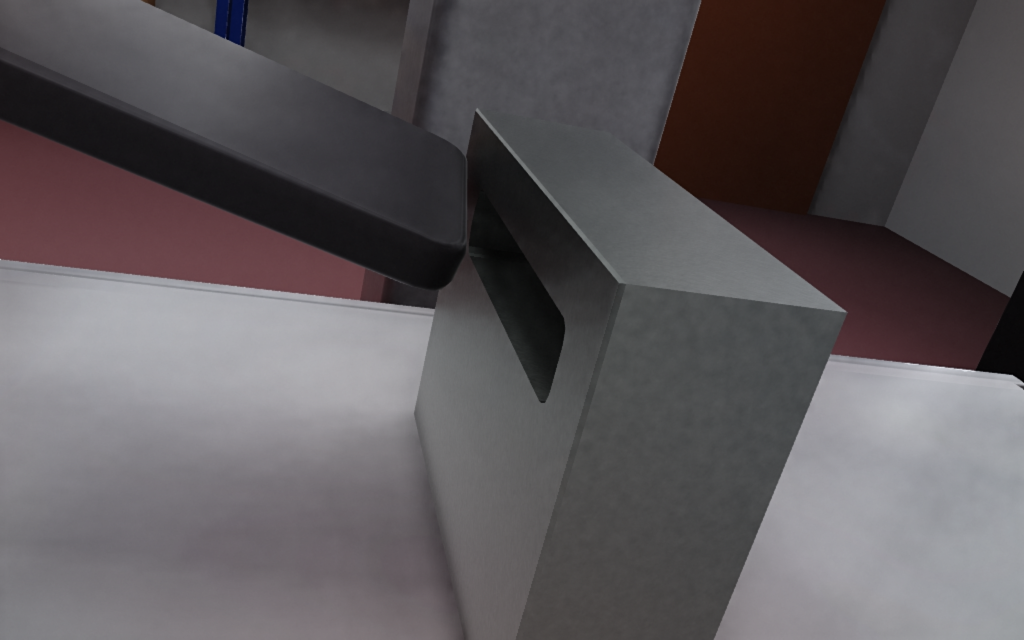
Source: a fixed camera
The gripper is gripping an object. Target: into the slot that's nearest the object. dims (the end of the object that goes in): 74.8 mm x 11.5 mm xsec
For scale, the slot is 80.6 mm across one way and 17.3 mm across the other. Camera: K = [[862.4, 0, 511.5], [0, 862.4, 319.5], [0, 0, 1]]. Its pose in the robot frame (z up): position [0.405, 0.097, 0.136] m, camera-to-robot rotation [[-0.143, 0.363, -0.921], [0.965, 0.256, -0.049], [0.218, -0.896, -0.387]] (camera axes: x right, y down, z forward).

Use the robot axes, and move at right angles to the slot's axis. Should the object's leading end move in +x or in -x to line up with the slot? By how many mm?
+x, 22.2 mm
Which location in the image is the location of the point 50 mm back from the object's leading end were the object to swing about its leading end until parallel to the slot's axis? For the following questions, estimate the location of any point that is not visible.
(238, 183)
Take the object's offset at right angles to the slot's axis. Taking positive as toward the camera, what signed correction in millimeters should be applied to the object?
+20.9 mm
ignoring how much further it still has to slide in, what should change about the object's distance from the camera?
make it closer
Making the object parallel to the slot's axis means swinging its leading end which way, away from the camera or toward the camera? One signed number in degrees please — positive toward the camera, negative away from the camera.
-3
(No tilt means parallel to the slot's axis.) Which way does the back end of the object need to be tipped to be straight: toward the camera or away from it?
The back end needs to be tipped toward the camera.
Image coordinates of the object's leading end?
(461, 215)
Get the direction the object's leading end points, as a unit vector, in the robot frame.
[-0.22, 0.95, -0.23]
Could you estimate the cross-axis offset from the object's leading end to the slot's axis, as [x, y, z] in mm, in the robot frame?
[22.2, 8.7, -5.1]
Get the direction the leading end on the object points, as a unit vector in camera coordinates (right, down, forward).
[0.90, 0.37, 0.24]
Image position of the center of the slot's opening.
(506, 278)
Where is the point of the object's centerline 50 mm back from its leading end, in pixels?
(253, 125)
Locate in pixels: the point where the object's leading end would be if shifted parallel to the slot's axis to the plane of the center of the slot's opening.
(489, 219)
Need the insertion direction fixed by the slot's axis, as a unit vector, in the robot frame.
[-0.36, 0.93, 0.00]
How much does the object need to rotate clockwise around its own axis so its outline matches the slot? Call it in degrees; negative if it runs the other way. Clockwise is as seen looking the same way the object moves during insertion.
-5
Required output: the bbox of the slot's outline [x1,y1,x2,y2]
[466, 184, 568, 412]
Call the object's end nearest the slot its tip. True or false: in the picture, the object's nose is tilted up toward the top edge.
False
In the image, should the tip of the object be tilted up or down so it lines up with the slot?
up
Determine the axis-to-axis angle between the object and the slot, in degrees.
15 degrees
